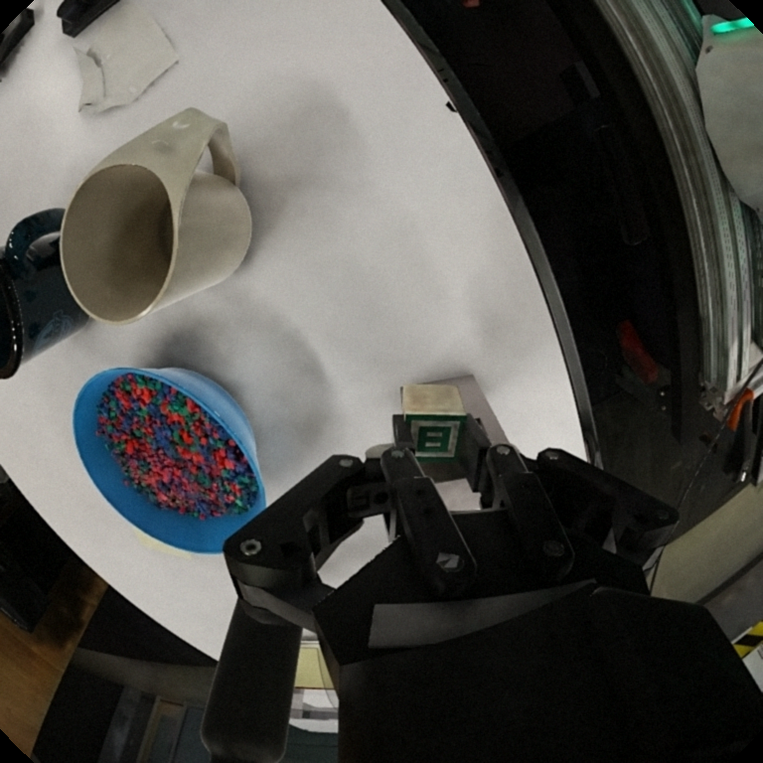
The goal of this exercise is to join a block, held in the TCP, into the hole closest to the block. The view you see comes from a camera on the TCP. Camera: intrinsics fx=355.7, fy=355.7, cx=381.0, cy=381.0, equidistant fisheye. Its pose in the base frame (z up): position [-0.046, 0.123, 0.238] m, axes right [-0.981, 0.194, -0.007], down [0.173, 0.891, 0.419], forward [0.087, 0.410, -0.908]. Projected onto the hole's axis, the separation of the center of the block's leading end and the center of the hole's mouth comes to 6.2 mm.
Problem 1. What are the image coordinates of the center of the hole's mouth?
(460, 435)
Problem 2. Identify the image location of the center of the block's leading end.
(428, 444)
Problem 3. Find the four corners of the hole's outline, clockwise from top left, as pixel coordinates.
(431, 426), (480, 417), (492, 445), (437, 456)
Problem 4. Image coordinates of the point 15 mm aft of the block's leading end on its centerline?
(431, 420)
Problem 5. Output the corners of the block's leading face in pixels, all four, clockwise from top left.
(401, 427), (451, 428), (458, 462), (402, 461)
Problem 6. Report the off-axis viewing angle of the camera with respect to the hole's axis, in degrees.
55
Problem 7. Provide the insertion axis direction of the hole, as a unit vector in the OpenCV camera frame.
[0.19, 0.89, 0.41]
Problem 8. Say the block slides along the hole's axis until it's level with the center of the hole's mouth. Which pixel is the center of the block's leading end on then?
(430, 453)
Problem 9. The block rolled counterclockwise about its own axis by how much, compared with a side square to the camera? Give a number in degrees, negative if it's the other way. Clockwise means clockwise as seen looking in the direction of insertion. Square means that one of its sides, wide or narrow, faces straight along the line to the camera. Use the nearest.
9
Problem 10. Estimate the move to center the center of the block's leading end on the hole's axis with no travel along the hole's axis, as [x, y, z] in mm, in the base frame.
[-18.5, 0.0, -11.3]
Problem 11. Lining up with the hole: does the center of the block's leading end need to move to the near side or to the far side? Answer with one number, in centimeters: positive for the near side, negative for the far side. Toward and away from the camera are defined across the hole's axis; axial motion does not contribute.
-1.27
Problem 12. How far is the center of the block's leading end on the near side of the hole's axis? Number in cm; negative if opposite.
1.27
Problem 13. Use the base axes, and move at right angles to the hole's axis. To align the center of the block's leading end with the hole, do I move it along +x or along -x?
-x
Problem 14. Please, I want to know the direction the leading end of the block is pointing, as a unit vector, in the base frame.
[0.21, 0.97, -0.09]
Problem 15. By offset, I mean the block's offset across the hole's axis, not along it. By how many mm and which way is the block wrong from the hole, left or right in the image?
17.6 mm left
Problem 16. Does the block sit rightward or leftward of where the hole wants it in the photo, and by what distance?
Leftward, 17.6 mm
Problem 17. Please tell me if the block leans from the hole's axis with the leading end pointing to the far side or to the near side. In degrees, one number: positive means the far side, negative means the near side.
4
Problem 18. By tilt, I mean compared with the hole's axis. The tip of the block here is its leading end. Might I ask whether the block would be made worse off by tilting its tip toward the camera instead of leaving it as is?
No
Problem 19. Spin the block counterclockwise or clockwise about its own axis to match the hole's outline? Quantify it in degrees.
1° counterclockwise
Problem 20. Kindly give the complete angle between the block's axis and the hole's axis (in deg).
13
